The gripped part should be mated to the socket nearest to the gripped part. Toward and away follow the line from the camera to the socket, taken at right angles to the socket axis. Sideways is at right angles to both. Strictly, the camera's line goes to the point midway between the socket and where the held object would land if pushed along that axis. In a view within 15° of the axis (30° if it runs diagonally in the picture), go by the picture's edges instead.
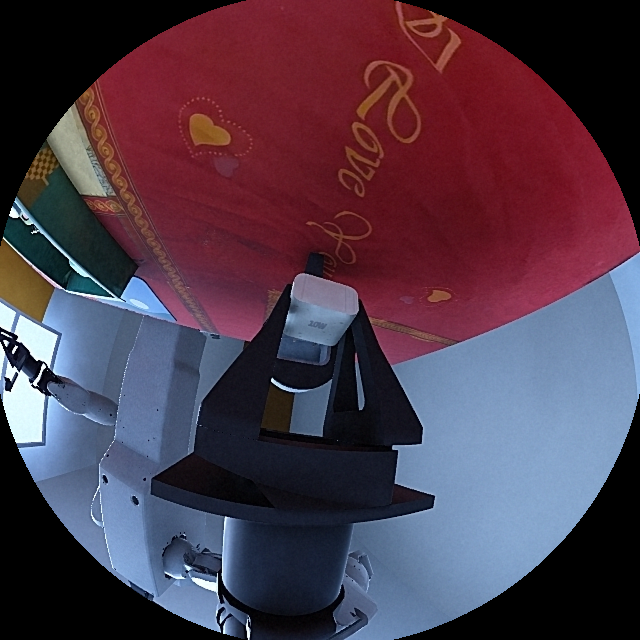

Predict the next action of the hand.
Tilt the gripped part's back end 18° towards the camera, pivoting on its leading end. Then guide it straight in.
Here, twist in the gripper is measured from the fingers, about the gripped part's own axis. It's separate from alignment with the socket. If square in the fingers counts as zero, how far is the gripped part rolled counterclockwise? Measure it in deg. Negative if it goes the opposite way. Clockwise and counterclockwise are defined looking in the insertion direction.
-1
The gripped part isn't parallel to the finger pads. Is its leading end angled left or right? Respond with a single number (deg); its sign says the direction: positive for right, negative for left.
1
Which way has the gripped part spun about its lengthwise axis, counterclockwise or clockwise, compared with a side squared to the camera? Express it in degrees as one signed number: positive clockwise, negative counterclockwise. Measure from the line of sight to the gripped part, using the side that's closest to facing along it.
-14
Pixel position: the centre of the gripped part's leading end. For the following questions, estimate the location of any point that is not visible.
(304, 340)
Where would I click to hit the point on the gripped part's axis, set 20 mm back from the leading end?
(312, 323)
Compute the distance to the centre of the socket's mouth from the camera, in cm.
15.7 cm
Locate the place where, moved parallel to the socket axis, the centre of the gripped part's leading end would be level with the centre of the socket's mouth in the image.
(302, 345)
